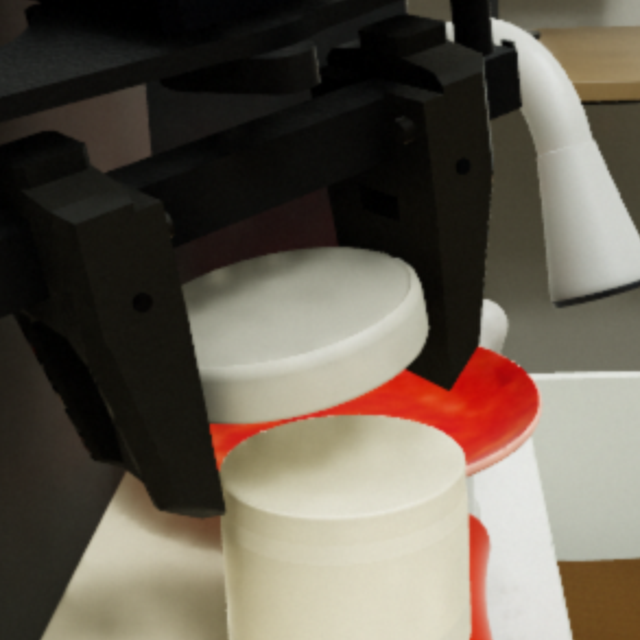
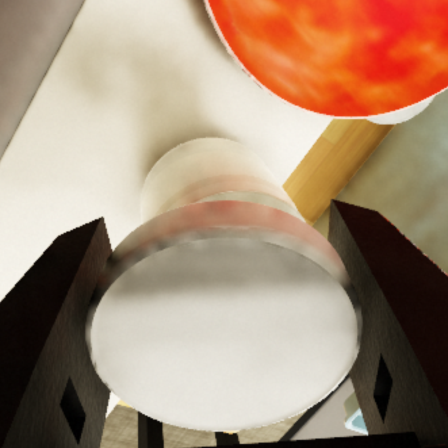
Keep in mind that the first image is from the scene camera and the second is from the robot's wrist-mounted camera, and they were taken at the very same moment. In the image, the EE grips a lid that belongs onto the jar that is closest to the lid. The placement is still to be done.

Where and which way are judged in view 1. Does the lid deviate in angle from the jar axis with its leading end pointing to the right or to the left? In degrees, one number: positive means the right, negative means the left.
+9
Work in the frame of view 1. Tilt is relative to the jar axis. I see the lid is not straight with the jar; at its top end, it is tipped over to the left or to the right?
It is tipped to the left.
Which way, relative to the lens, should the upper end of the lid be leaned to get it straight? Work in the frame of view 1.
Away from the lens
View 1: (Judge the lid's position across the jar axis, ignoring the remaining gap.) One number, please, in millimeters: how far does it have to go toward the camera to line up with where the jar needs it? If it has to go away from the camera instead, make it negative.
+2.1 mm
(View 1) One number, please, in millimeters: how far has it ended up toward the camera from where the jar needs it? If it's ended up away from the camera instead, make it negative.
-2.1 mm
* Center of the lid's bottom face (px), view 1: (287, 352)
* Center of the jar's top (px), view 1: (342, 460)
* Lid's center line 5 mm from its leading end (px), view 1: (280, 323)
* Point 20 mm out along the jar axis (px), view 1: (337, 342)
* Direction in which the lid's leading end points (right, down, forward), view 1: [0.16, 0.90, 0.40]
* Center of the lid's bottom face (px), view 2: (223, 308)
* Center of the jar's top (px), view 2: (232, 267)
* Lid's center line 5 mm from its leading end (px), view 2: (224, 329)
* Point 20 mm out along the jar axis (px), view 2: (256, 334)
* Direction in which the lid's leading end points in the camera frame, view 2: [-0.02, -0.44, 0.90]
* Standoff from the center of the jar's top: 18.1 mm
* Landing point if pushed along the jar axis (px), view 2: (207, 250)
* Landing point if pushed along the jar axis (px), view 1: (293, 458)
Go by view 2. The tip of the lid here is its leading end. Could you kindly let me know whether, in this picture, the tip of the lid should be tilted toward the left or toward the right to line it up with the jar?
The tip should be tilted toward the left.
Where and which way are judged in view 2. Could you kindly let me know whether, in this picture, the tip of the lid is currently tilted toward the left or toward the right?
The tip is tilted toward the right.
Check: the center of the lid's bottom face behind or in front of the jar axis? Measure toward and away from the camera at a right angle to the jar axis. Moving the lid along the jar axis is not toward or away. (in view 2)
In front
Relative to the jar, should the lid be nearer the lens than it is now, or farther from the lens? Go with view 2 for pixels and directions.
Farther
